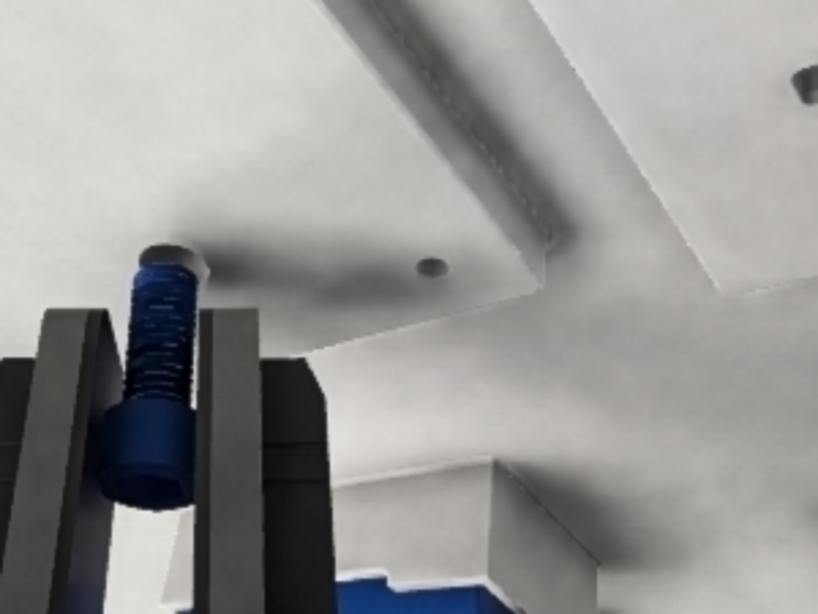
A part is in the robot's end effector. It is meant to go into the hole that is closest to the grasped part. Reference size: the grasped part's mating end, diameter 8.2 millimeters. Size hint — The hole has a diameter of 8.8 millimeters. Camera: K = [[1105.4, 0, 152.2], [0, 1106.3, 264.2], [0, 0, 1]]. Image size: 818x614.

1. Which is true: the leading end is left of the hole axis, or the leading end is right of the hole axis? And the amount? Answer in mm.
Left, 0.6 mm
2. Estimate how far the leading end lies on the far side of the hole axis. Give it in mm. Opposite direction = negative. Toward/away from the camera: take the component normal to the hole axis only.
-1.7
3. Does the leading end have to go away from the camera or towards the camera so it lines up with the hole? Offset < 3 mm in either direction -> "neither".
neither
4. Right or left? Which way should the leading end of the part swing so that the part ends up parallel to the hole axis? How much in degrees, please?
Right, 9 degrees
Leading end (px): [165, 278]
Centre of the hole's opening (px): [173, 267]
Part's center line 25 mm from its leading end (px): [152, 460]
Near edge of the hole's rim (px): [179, 246]
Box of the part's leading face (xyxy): [132, 259, 198, 297]
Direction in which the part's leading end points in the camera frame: [0.07, -0.81, 0.59]
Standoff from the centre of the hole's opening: 3.3 mm
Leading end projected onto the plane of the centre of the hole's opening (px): [171, 258]
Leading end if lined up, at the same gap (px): [168, 287]
